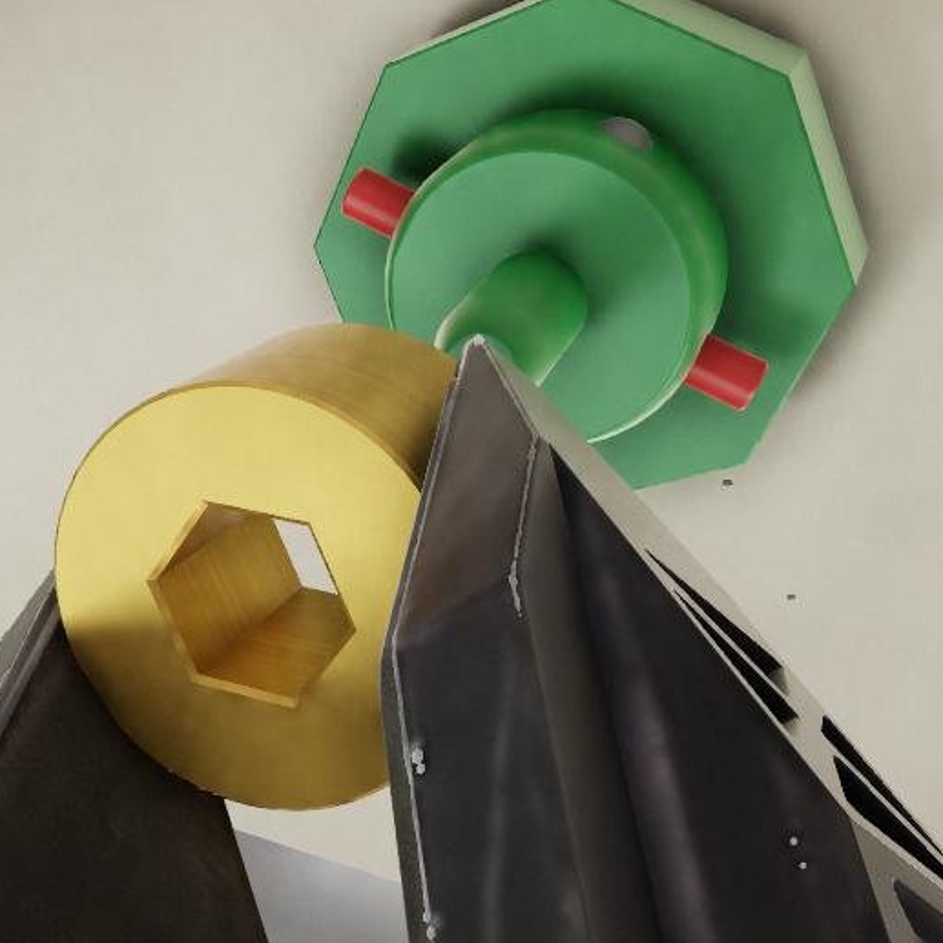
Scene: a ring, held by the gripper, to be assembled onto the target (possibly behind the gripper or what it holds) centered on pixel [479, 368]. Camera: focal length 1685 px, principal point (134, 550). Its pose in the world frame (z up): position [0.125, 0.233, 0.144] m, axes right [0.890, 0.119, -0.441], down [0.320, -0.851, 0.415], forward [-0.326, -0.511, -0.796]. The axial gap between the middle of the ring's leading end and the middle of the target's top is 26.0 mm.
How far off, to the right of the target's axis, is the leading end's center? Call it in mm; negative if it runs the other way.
-0.8
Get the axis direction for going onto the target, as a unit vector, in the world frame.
[0.00, 0.00, -1.00]
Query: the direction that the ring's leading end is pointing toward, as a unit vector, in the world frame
[0.05, -0.11, -0.99]
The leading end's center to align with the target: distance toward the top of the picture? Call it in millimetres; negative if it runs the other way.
+1.5
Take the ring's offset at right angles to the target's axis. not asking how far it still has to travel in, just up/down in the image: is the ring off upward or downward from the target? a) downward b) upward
a
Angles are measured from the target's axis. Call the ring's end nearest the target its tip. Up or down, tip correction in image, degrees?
Up 7°
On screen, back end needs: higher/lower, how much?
Lower, 7°
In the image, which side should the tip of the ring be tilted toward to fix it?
Left
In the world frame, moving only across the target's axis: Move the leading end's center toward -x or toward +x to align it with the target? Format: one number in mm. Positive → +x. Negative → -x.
+0.6
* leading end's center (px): (354, 519)
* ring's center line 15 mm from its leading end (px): (262, 593)
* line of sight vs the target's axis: 25°
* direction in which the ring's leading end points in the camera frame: [0.46, -0.30, 0.83]
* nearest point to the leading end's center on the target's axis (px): (367, 500)
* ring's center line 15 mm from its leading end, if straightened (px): (267, 622)
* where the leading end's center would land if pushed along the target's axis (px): (467, 384)
